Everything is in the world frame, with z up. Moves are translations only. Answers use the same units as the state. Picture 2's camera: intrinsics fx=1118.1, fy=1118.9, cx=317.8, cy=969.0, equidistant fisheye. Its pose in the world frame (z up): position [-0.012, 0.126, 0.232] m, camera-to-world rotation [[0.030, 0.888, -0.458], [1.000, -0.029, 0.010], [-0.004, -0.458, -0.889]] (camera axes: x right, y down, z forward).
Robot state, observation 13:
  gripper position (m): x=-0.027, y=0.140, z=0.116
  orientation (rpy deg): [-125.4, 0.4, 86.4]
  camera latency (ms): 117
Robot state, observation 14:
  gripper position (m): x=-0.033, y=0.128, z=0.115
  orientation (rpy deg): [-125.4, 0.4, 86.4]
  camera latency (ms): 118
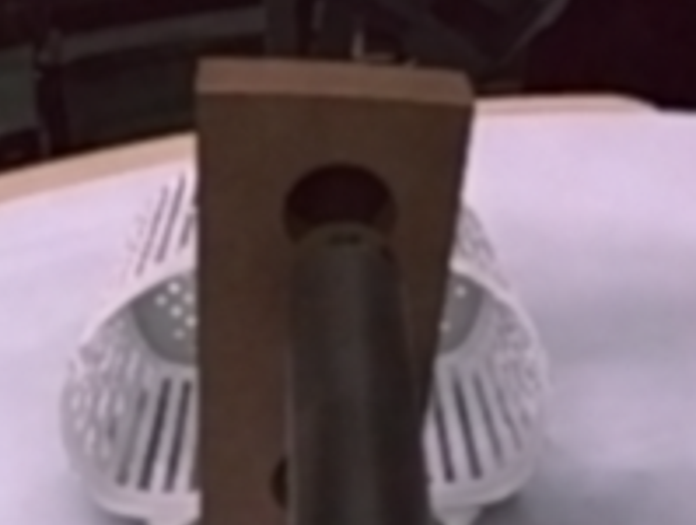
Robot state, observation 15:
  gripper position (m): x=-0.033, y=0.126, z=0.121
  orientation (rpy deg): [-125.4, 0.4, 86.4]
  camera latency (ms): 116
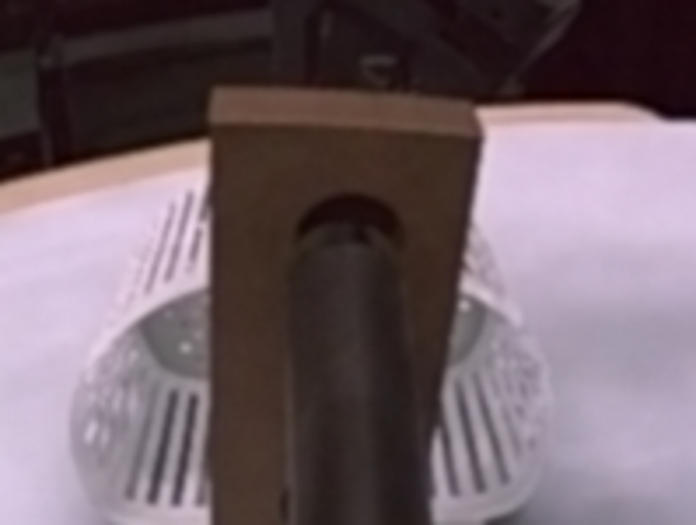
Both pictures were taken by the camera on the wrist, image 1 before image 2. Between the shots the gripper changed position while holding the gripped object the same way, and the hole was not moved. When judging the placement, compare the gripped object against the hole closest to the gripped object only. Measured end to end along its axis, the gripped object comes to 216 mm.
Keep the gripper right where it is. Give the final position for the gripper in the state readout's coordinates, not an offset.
x=-0.033, y=0.126, z=0.121
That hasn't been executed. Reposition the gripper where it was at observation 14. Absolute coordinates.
x=-0.033, y=0.128, z=0.115
